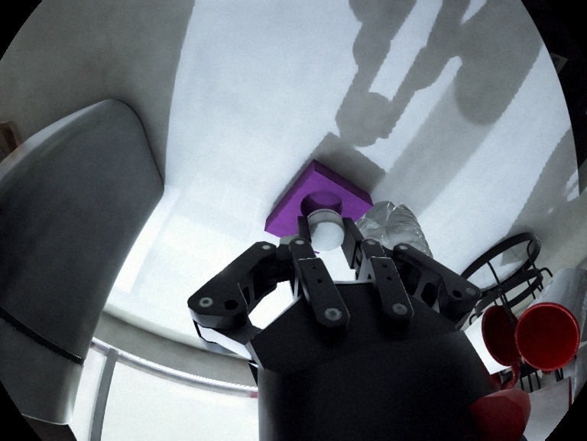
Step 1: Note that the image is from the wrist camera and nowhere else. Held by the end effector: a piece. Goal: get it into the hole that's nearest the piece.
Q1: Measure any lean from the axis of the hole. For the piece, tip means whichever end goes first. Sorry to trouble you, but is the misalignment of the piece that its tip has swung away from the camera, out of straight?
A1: Yes
